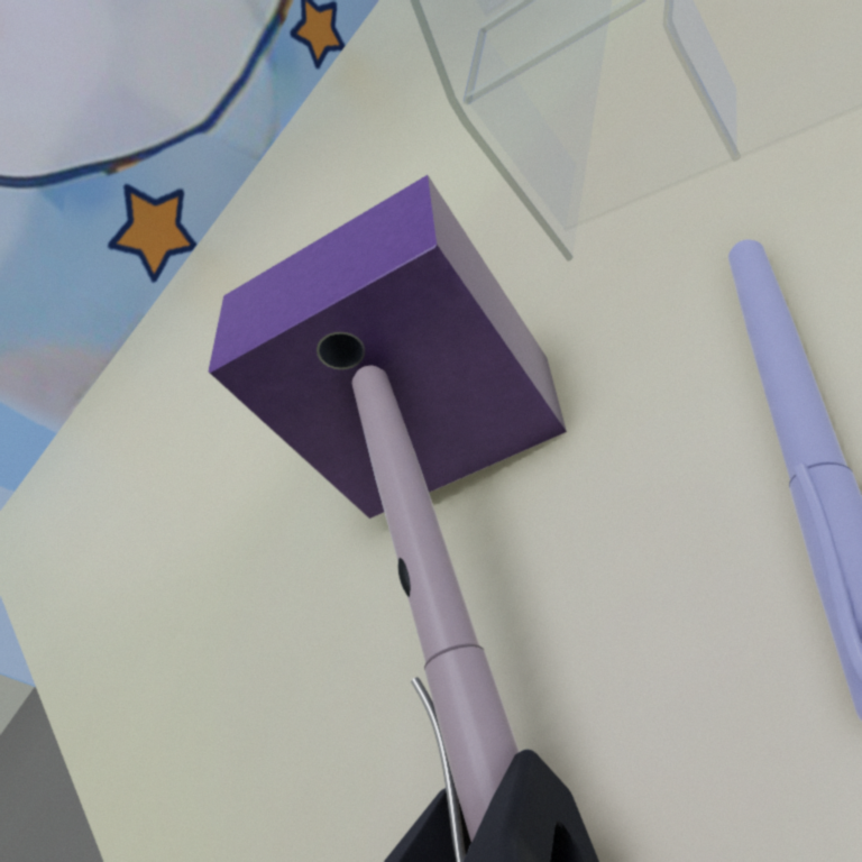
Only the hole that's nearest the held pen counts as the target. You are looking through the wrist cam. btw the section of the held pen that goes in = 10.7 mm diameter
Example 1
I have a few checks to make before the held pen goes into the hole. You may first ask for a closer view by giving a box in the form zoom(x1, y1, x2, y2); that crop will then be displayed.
zoom(230, 310, 440, 520)
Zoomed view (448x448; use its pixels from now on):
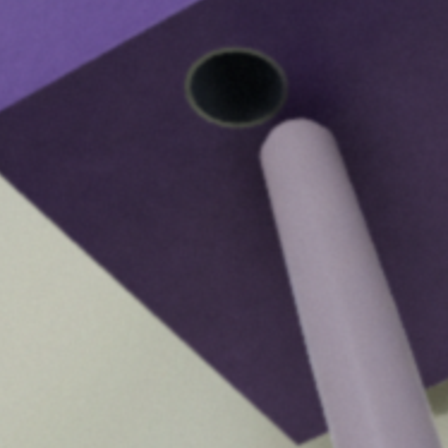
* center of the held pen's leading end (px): (294, 139)
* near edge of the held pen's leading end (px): (296, 114)
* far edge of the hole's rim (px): (237, 123)
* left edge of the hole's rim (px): (189, 87)
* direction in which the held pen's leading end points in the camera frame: [-0.26, -0.75, 0.60]
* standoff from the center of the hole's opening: 3.1 mm
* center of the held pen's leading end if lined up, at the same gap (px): (236, 103)
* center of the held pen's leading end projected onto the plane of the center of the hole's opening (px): (294, 124)
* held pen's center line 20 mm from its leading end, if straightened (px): (296, 247)
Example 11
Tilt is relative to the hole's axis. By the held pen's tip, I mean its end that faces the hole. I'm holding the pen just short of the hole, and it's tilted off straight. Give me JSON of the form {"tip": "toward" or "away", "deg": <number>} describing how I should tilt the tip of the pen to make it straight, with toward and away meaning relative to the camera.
{"tip": "away", "deg": 5.4}
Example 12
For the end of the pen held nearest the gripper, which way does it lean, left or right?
right
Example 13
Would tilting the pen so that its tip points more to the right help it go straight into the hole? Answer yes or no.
yes
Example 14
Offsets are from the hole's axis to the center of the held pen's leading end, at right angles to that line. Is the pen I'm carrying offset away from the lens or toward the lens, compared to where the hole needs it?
It's offset away from the lens.
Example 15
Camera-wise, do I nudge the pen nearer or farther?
nearer
